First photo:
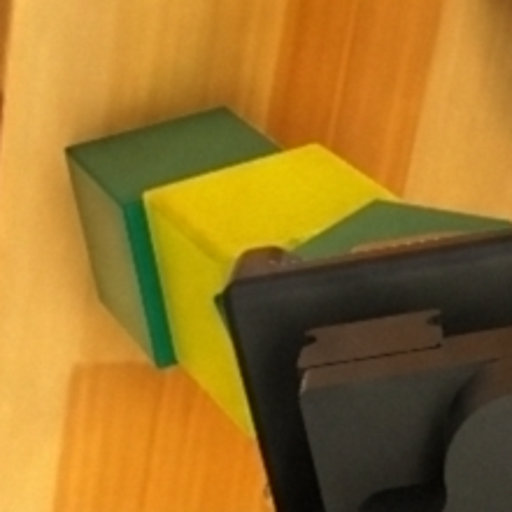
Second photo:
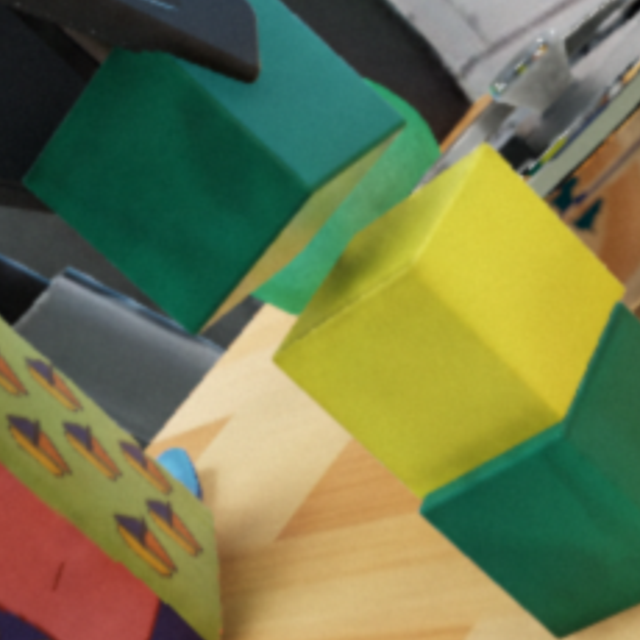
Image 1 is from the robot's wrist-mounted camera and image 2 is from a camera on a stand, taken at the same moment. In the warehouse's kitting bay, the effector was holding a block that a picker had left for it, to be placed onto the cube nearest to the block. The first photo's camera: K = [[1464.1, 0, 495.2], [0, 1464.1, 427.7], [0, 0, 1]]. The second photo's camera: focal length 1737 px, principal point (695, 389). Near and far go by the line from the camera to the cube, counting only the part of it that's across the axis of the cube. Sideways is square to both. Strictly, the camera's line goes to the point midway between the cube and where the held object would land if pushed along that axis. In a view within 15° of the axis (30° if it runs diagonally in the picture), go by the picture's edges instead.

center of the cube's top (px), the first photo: (329, 323)
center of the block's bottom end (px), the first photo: (331, 337)
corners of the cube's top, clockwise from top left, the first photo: (218, 261), (410, 201), (427, 377), (251, 442)
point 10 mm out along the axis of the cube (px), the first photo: (361, 351)
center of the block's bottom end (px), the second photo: (304, 228)
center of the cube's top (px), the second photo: (377, 248)
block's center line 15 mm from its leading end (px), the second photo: (217, 148)
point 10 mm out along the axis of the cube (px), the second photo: (323, 195)
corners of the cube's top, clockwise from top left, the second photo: (351, 233), (486, 136), (408, 265), (266, 362)
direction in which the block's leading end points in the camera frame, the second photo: [0.72, 0.68, 0.12]
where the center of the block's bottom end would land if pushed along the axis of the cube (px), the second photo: (353, 274)
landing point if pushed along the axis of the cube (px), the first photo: (303, 312)
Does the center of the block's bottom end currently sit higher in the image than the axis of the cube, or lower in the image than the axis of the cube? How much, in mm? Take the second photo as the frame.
5 mm lower
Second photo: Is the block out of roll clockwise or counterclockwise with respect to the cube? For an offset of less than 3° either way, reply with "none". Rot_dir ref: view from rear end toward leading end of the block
counterclockwise
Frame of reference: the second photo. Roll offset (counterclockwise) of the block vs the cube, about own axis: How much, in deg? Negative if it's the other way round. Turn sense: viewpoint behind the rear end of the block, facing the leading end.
+9
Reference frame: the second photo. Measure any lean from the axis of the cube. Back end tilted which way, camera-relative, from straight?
Away from the camera.
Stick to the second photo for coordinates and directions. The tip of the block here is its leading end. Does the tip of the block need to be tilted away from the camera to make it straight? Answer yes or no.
yes
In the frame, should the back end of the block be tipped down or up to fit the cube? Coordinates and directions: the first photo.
down
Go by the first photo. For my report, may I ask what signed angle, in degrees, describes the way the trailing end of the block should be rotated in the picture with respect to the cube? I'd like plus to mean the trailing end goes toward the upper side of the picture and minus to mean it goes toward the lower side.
-15°
